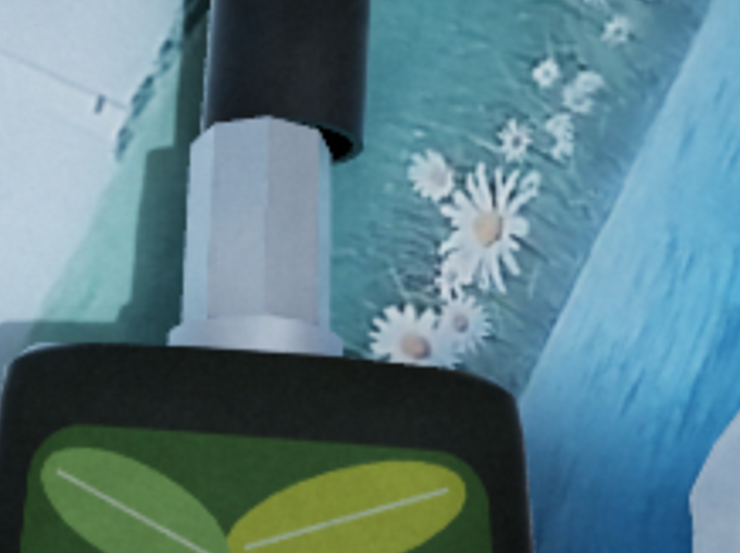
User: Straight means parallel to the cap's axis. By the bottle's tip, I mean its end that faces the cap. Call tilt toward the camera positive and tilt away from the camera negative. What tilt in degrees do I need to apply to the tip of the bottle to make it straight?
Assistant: +7.5°
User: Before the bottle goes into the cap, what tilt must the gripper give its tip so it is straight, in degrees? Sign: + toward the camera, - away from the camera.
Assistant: +7.5°
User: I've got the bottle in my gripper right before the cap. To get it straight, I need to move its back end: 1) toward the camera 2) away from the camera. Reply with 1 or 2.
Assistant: 2
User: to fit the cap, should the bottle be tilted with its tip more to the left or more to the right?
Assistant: right
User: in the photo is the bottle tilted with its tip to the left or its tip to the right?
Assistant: left
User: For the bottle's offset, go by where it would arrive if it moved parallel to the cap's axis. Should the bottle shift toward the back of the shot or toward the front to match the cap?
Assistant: Toward the back
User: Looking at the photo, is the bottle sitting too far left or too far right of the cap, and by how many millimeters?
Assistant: Too far left, 2.6 mm
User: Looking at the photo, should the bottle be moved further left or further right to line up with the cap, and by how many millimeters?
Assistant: Further right, 2.6 mm
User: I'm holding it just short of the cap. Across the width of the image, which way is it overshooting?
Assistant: To the left.
